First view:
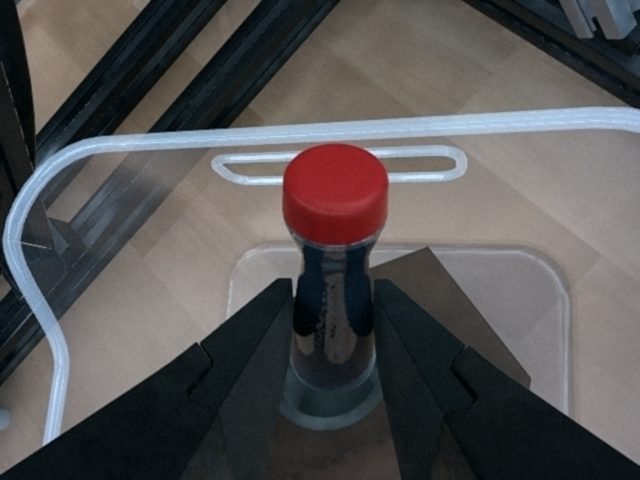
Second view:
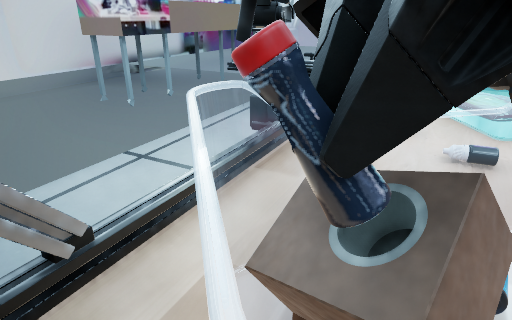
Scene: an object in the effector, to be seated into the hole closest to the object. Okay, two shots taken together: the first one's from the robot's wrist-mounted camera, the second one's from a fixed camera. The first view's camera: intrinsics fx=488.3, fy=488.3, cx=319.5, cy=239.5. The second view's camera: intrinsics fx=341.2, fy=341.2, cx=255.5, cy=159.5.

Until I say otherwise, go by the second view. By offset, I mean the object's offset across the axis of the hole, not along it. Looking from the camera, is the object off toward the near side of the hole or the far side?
Far side
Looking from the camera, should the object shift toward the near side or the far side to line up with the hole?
Near side
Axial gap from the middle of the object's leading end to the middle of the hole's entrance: 7.0 mm
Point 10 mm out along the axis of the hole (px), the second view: (360, 202)
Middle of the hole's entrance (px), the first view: (328, 370)
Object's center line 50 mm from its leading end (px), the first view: (334, 225)
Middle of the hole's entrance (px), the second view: (374, 221)
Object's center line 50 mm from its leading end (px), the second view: (278, 75)
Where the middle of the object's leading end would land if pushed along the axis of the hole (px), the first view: (336, 369)
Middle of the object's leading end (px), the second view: (359, 206)
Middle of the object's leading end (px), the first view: (332, 354)
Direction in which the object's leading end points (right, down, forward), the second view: [0.55, 0.80, 0.24]
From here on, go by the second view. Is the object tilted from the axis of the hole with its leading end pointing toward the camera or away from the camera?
Toward
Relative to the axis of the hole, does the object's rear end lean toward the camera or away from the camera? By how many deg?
Away, 12 degrees
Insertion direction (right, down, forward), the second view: [0.59, 0.69, 0.42]
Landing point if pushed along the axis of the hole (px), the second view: (368, 219)
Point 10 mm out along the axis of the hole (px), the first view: (321, 349)
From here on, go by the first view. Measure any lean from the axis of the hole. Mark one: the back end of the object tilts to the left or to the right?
right
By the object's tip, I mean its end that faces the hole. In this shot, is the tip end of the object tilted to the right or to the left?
It's tilted to the left.
